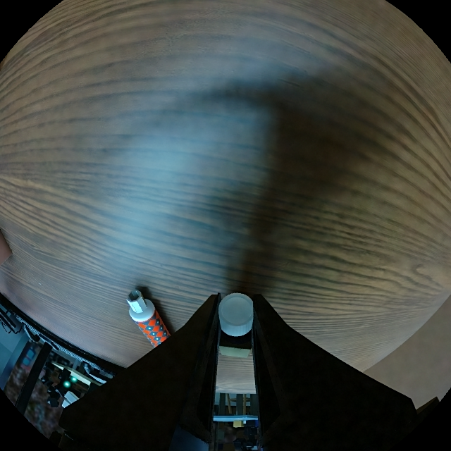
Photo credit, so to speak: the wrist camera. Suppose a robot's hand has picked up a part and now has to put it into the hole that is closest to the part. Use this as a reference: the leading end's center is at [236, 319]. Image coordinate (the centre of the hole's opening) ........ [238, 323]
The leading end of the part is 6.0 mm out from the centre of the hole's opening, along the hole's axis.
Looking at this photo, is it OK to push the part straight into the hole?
Not yet. Swing the part's rear end 5° away from the camera, pivoting on its leading end. Shift the part 1.0 mm right. Then guide it straight in.
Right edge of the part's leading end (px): [254, 319]
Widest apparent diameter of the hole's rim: 35 px
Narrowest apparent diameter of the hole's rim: 32 px
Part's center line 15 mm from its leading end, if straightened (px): [236, 308]
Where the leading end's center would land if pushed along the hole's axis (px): [236, 323]
